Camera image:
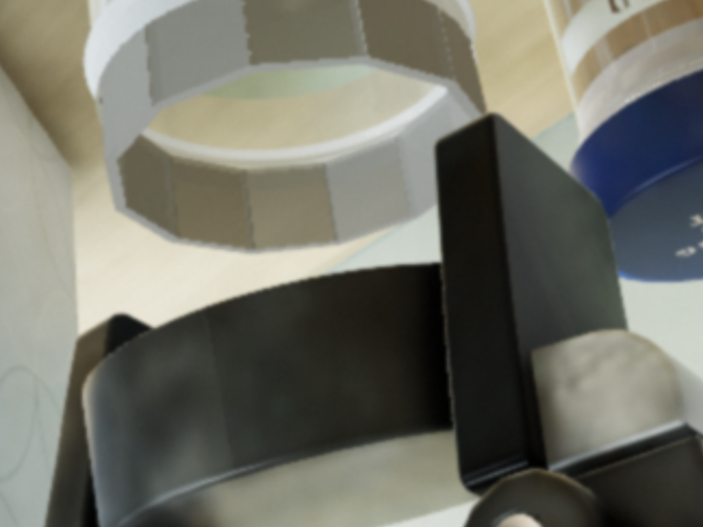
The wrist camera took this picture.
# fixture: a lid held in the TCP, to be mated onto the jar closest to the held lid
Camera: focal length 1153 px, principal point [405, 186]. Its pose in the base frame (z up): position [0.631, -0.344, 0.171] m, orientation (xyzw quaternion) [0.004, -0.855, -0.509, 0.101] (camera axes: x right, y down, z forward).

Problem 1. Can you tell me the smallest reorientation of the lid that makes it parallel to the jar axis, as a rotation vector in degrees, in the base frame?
[3, 3, 0]
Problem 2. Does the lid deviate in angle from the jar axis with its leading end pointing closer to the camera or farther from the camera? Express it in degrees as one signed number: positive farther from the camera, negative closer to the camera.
-3.4
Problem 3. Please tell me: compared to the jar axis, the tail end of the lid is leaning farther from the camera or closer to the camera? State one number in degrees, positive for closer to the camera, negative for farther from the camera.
-3.4
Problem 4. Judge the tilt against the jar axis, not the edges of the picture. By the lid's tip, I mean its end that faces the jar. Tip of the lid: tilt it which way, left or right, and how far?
3.0° to the right
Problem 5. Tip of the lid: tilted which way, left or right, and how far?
3.0° to the left
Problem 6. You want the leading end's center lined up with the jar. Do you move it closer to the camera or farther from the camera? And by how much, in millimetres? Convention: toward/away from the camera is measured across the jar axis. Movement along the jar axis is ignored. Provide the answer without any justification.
0 mm
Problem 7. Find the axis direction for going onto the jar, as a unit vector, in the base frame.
[0.00, 0.00, -1.00]
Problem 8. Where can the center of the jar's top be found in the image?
[301, 168]
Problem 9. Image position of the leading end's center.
[326, 356]
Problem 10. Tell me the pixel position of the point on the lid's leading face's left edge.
[87, 407]
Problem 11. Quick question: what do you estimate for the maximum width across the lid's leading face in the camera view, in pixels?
481
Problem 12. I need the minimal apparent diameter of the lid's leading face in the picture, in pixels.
140
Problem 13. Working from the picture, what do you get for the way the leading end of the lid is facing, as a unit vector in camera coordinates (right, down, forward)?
[-0.22, -0.89, 0.40]
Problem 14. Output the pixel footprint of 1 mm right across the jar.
8.5
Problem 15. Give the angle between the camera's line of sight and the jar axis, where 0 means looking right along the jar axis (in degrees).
60.7
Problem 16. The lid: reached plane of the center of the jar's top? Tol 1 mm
no
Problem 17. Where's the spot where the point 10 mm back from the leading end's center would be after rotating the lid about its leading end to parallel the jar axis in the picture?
[339, 446]
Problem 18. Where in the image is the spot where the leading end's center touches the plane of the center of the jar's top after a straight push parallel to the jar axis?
[298, 169]
